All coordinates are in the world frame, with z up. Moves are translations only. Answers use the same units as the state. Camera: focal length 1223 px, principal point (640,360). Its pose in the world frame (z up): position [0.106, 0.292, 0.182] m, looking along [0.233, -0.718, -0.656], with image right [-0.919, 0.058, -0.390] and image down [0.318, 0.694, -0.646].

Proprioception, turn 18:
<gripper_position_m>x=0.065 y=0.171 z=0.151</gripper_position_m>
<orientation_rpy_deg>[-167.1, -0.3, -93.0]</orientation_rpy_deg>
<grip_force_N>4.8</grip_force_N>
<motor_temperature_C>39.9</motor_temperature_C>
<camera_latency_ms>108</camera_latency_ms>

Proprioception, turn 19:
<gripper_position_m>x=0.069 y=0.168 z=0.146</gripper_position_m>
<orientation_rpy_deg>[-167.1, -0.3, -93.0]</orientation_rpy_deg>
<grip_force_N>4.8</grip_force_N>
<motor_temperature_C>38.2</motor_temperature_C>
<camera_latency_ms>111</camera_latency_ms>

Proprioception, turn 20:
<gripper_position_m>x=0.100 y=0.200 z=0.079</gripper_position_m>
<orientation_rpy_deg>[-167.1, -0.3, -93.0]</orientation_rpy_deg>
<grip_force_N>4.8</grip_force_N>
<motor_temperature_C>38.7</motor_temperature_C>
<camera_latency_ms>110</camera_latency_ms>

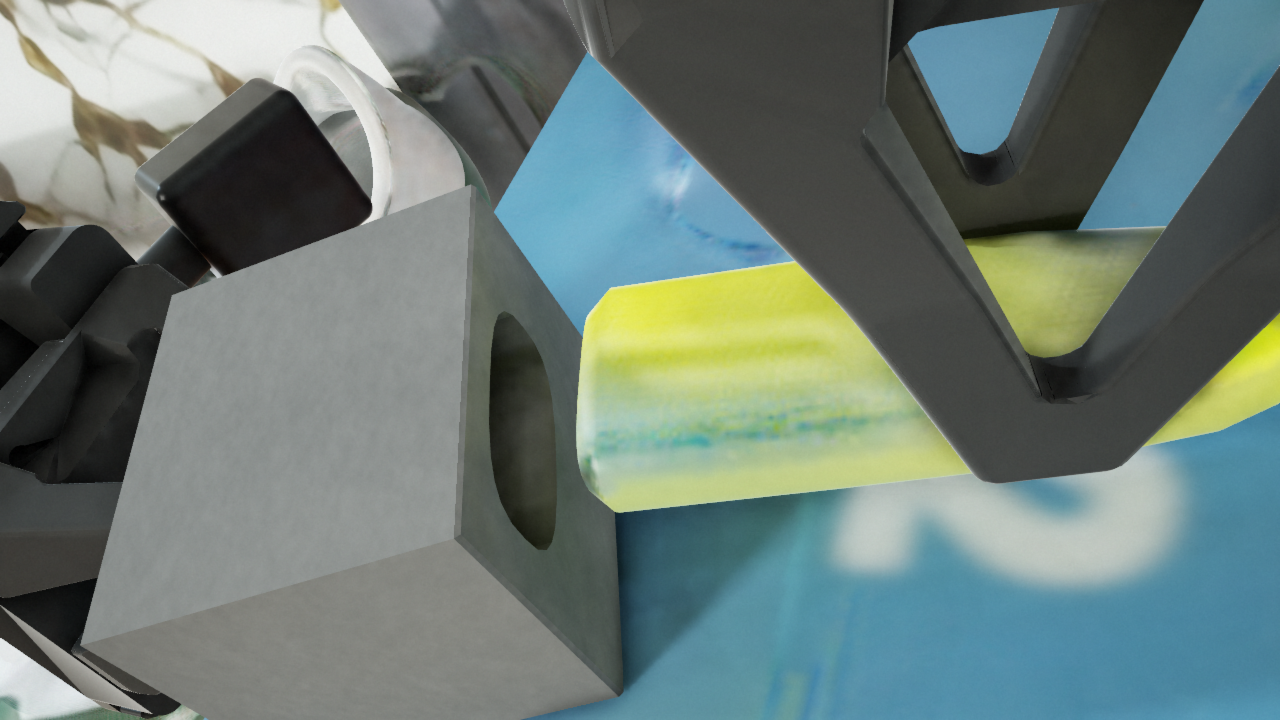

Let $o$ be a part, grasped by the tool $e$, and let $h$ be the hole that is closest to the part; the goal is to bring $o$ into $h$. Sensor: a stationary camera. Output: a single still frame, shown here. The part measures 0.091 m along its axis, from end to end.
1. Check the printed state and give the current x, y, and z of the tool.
x=0.100 y=0.200 z=0.079
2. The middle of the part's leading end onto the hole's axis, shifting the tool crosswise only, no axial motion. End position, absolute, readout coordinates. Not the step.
x=0.100 y=0.198 z=0.076
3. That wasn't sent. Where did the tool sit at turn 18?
x=0.065 y=0.171 z=0.151
